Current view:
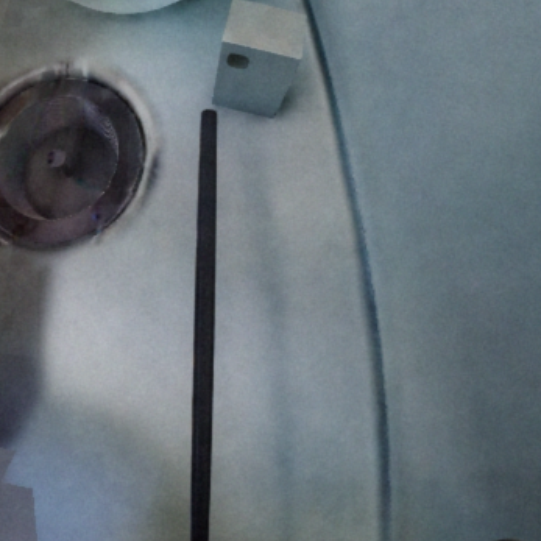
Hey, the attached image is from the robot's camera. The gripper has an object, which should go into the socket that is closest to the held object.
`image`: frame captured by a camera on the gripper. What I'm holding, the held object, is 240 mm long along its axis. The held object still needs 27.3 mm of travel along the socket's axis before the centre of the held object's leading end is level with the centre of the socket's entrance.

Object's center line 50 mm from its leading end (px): [207, 220]
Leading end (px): [208, 113]

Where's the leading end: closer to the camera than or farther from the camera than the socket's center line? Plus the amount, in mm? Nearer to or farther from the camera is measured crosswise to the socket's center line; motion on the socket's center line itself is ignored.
Farther, 5 mm

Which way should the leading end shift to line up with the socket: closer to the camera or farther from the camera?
Closer

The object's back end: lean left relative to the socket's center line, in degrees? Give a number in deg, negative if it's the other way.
-11.2
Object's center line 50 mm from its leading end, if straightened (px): [180, 222]

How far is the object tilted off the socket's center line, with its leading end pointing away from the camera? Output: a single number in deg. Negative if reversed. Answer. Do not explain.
+9.0
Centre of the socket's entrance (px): [237, 61]
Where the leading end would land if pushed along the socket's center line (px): [221, 63]
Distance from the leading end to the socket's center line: 9 mm
